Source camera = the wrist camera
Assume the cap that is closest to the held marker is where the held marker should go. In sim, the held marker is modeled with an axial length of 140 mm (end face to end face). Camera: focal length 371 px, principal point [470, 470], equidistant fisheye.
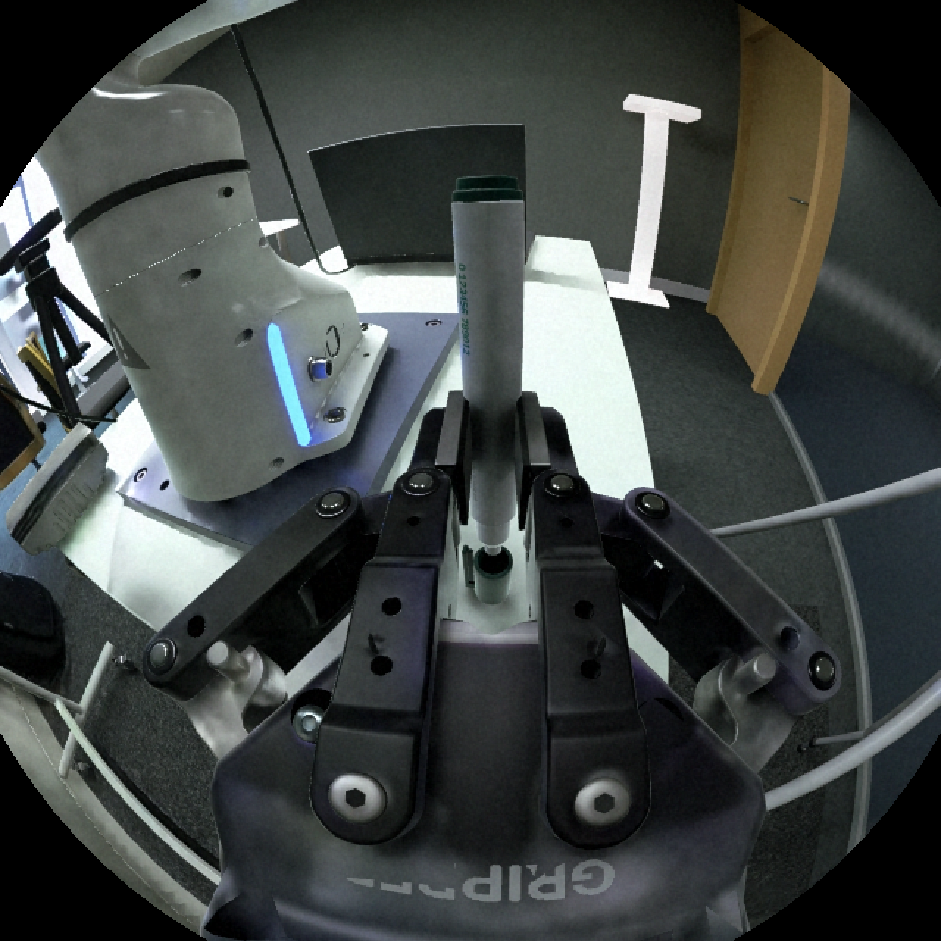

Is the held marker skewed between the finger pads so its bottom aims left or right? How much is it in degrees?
0.1° left
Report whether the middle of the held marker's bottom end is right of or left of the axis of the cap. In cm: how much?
0.0 cm
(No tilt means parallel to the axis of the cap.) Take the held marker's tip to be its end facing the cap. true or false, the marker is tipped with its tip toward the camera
true
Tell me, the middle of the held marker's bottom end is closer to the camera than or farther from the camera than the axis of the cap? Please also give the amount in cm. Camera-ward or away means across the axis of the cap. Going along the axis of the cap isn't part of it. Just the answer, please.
0.2 cm farther
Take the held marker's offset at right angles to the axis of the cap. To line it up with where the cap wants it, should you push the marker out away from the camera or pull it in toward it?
Pull in
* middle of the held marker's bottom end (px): [493, 554]
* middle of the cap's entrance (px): [493, 560]
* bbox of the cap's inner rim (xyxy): [477, 547, 509, 574]
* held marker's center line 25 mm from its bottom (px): [493, 517]
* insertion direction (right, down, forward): [0.05, 0.67, 0.74]
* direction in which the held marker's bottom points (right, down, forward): [0.04, 0.74, 0.67]
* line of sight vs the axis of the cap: 28.5°
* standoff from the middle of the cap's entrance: 0.2 cm
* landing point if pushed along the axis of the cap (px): [492, 556]
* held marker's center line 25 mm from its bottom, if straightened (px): [493, 522]
